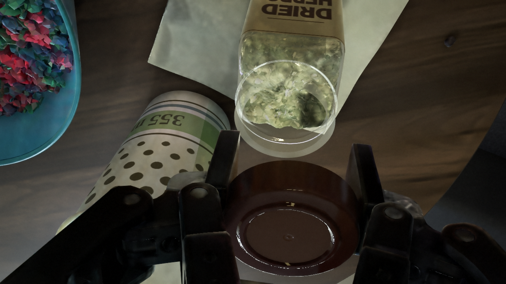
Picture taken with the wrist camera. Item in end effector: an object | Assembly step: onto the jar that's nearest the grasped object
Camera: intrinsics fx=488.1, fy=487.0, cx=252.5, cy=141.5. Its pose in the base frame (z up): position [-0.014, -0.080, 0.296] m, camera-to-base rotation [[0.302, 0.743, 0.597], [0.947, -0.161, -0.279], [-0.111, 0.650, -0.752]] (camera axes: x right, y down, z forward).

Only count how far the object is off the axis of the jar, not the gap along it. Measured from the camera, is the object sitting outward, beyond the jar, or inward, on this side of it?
Outward

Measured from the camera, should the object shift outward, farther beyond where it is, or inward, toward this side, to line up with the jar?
Inward

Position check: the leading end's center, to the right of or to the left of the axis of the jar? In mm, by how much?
right, 5 mm

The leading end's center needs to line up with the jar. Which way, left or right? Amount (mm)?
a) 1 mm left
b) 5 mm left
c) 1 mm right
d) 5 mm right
b

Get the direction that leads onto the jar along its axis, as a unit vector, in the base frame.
[0.00, 0.00, -1.00]

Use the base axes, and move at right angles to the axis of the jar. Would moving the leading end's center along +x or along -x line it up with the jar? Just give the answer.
-x

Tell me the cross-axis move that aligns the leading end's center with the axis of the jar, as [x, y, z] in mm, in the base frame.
[-11.6, -1.1, 0.0]
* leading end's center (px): (290, 208)
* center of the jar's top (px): (284, 120)
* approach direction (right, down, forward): [0.11, -0.65, 0.75]
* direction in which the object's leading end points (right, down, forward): [0.11, -0.65, 0.75]
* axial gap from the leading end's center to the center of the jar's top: 34 mm
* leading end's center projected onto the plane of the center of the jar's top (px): (294, 143)
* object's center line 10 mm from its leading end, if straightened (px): (288, 231)
